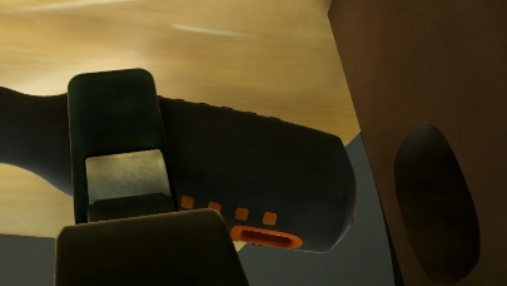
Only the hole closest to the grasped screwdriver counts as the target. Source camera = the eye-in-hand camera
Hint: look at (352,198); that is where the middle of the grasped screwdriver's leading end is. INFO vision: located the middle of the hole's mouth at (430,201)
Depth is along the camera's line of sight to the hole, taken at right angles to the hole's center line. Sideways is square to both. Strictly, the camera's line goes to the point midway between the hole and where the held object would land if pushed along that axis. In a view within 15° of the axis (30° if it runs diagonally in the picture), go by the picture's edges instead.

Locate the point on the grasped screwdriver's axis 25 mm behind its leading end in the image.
(251,177)
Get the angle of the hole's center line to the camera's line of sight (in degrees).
64°
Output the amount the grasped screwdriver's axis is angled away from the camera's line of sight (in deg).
74°
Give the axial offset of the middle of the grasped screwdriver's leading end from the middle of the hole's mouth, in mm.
16.7 mm
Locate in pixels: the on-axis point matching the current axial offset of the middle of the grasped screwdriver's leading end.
(358,200)
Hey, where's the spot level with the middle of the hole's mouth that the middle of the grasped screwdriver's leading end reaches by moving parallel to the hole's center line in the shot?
(421,199)
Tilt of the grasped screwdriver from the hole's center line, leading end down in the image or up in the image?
Down
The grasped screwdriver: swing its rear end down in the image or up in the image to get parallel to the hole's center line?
Down
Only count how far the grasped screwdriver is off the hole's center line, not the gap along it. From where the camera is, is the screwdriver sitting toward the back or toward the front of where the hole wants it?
back
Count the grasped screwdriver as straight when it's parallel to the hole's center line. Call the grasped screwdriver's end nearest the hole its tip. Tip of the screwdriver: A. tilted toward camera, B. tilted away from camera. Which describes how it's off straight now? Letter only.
A
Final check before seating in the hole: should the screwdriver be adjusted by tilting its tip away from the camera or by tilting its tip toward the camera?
It should be adjusted by tilting its tip 2° away from the camera.
